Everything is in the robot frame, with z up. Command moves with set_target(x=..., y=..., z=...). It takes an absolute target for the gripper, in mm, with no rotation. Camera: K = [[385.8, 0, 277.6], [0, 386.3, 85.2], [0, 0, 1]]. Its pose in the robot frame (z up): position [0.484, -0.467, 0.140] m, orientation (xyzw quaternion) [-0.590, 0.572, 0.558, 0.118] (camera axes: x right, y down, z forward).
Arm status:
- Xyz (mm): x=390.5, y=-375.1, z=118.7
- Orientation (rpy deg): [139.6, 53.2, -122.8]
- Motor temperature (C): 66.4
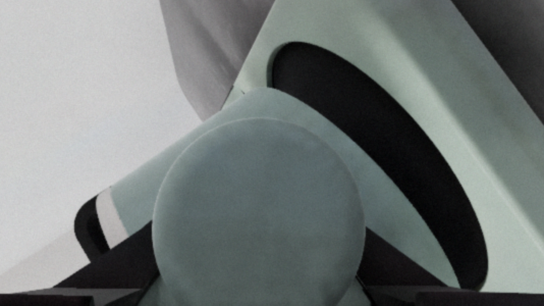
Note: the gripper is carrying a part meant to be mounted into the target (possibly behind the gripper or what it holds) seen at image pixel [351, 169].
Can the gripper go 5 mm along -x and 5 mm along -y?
set_target(x=385.5, y=-380.1, z=118.7)
